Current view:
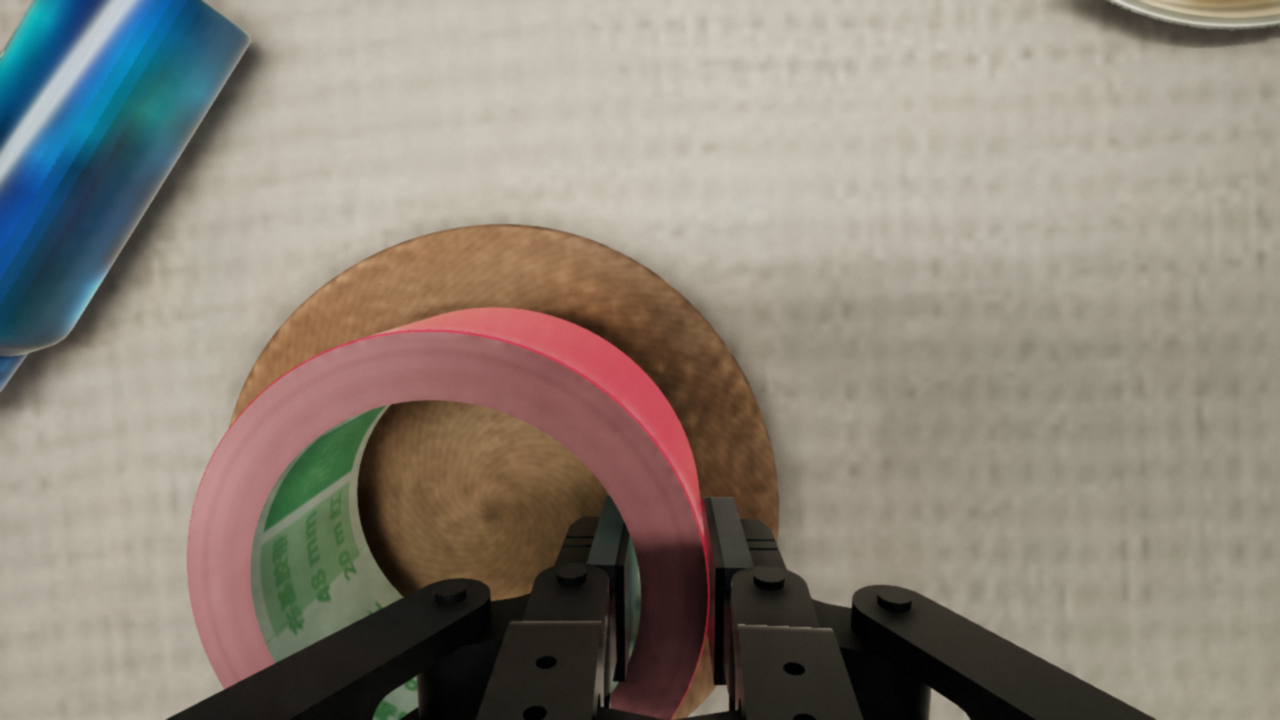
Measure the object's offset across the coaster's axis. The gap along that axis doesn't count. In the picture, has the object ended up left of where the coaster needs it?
No

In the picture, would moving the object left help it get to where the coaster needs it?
Yes

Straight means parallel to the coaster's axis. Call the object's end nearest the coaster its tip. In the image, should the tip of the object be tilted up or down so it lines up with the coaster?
down

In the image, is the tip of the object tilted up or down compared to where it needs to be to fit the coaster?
up

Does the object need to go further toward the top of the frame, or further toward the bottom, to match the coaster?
Further toward the bottom

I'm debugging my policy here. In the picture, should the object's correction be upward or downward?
Downward

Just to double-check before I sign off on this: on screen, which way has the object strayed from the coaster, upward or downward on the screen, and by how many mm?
Upward, 5 mm
